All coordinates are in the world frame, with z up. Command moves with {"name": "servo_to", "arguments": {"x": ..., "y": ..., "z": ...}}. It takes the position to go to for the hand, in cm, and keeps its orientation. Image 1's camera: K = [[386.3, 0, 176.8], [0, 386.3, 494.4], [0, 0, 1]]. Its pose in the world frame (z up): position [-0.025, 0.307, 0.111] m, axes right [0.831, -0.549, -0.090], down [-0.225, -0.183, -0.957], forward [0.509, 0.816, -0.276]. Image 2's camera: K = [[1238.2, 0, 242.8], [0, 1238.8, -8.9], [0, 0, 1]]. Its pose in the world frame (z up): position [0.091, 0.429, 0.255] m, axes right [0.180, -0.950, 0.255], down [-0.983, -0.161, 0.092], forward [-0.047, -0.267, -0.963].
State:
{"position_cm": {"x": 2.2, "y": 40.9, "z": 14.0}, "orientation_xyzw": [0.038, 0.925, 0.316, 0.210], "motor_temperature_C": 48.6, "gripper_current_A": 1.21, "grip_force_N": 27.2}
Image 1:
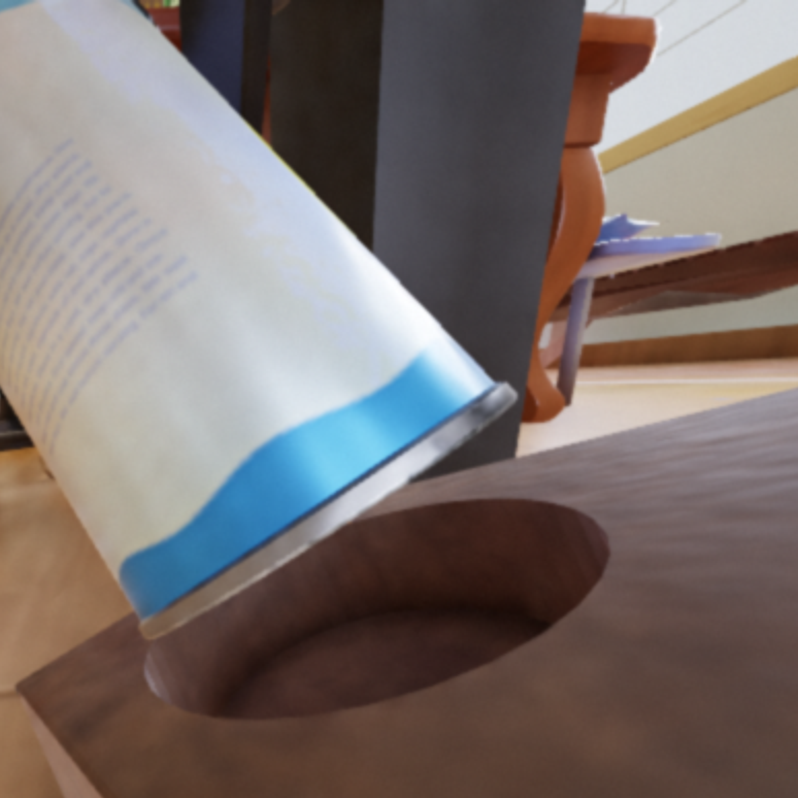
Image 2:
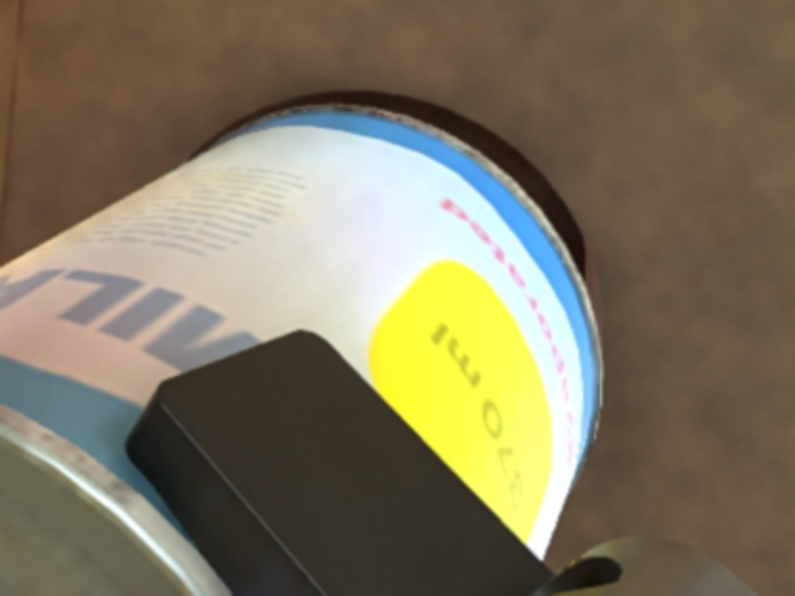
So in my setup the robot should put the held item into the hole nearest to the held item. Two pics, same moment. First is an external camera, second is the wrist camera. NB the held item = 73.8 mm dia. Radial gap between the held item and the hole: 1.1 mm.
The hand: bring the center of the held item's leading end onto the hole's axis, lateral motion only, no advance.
{"name": "servo_to", "arguments": {"x": 2.1, "y": 40.9, "z": 14.0}}

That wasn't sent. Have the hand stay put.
{"name": "servo_to", "arguments": {"x": 2.2, "y": 40.9, "z": 14.0}}
